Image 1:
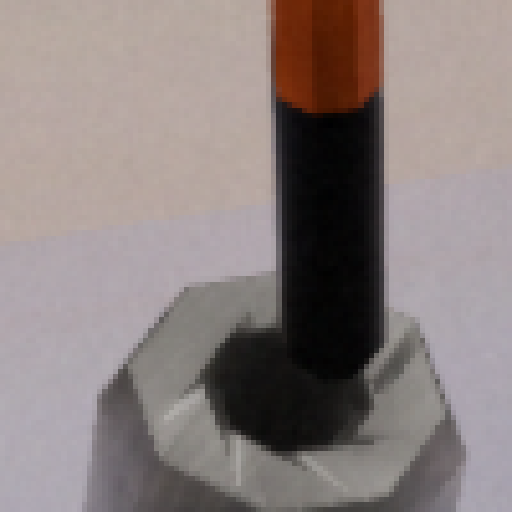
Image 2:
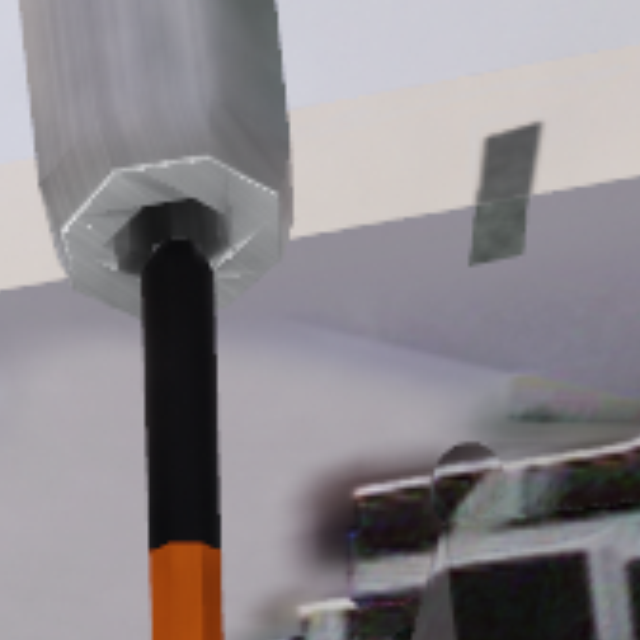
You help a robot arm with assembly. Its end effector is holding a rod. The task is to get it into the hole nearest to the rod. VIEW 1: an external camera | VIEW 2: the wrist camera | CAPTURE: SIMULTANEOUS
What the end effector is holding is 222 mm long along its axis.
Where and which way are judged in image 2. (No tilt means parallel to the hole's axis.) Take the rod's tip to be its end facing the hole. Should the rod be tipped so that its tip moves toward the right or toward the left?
Its tip should move toward the left.
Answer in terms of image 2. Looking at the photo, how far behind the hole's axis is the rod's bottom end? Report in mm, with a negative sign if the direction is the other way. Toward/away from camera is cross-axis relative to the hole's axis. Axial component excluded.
-2.9
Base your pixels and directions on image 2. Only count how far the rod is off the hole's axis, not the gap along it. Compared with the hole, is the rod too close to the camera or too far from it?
Too close
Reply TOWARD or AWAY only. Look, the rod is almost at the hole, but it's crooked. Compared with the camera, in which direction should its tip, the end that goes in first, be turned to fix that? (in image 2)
AWAY
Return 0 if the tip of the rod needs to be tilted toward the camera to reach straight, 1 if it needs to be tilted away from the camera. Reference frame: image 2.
1
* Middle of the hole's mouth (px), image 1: [288, 388]
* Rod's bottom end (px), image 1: [333, 364]
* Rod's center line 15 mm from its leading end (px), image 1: [329, 211]
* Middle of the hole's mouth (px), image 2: [173, 245]
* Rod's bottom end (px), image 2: [176, 248]
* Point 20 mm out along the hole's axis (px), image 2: [196, 453]
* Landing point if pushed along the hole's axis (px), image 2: [174, 223]
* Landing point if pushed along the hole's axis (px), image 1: [329, 385]
